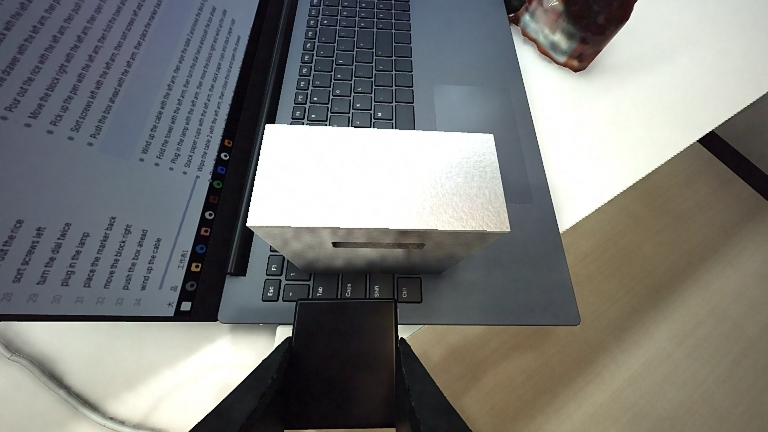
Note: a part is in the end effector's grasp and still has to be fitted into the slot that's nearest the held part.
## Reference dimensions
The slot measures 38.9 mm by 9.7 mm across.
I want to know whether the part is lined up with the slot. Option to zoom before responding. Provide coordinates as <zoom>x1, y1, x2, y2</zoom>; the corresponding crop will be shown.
<zoom>250, 182, 500, 432</zoom>
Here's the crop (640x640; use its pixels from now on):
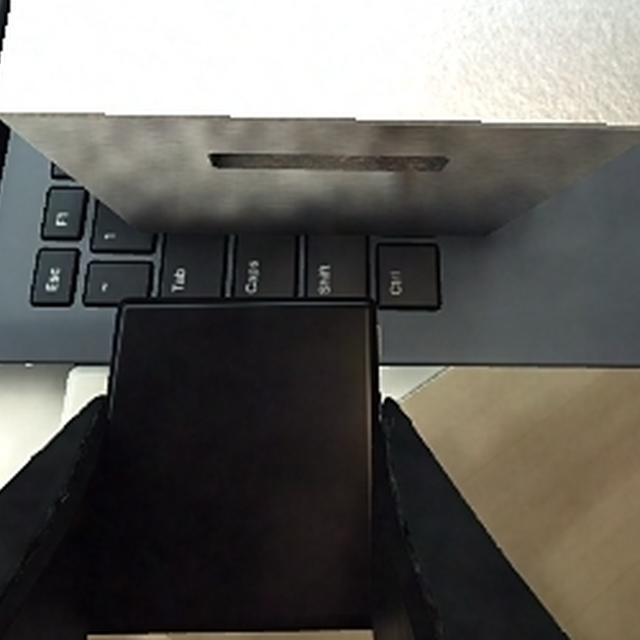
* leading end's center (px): (250, 299)
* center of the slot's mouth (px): (329, 162)
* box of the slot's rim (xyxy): [206, 152, 452, 172]
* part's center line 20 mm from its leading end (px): (243, 448)
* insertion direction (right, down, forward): [0.00, -0.93, 0.36]
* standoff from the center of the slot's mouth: 22 mm
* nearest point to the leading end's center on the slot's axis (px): (328, 299)
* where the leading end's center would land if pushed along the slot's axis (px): (256, 160)
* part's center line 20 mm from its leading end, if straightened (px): (243, 447)
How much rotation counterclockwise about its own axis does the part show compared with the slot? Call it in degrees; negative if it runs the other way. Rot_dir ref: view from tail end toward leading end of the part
2
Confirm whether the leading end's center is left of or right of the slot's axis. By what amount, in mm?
12 mm left
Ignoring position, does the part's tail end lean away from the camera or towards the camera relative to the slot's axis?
towards
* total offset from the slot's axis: 12 mm
